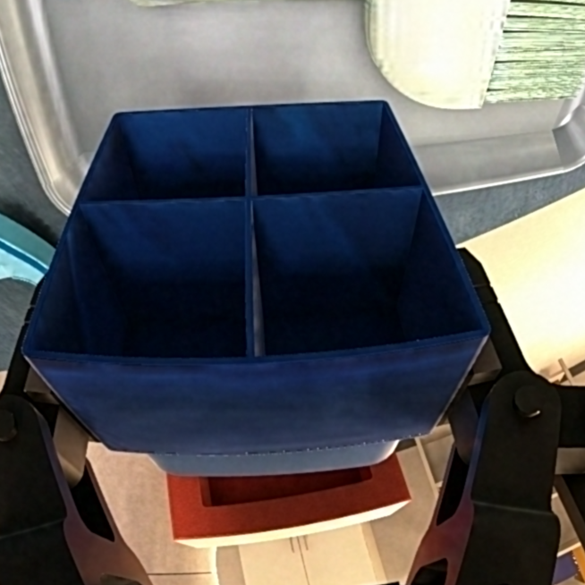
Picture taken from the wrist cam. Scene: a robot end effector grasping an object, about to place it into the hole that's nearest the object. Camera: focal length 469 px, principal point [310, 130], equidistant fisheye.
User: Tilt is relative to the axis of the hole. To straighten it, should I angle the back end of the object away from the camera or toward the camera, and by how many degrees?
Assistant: Toward the camera, 4 degrees
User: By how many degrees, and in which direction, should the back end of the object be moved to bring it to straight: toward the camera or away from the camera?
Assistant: 4°, toward the camera
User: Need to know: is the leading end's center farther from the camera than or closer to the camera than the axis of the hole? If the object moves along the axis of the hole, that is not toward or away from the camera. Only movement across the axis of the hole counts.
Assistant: Closer
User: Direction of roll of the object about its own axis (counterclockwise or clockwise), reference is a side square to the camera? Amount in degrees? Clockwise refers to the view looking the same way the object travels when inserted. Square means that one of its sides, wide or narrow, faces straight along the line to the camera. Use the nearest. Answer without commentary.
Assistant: Clockwise, 4 degrees
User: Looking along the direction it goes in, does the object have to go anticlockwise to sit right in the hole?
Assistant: Yes
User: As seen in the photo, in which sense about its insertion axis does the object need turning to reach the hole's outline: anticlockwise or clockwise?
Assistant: anticlockwise
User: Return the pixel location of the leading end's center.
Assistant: [267, 367]
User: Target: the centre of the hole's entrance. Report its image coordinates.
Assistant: [273, 422]
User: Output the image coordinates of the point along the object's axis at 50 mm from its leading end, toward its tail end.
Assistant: [252, 236]
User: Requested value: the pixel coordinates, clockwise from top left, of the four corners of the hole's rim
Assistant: [187, 363], [332, 342], [373, 478], [202, 507]
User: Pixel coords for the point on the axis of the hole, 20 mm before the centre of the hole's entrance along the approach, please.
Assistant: [271, 406]
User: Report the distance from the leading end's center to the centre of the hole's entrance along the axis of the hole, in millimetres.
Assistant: 73.9 mm
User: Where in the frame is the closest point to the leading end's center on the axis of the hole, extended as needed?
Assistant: [262, 339]
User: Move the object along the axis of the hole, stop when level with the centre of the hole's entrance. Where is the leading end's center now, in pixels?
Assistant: [276, 441]
